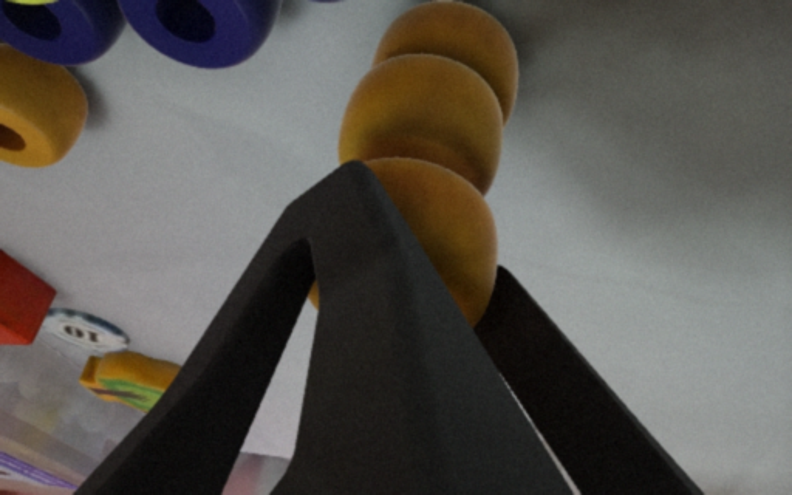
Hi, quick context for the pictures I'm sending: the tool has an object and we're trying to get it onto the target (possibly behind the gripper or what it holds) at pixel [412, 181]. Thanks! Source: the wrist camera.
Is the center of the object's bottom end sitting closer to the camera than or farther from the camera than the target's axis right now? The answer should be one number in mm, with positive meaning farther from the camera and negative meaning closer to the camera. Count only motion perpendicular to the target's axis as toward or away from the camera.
-5

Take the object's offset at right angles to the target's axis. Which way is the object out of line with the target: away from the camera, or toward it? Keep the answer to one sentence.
It is out of line toward the camera.

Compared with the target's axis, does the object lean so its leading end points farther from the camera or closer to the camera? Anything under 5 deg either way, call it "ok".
ok

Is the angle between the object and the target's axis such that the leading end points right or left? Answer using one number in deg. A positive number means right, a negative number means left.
1

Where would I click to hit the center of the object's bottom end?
[410, 208]

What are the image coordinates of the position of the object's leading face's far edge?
[401, 253]

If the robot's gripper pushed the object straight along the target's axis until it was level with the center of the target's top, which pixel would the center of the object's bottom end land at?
[419, 163]
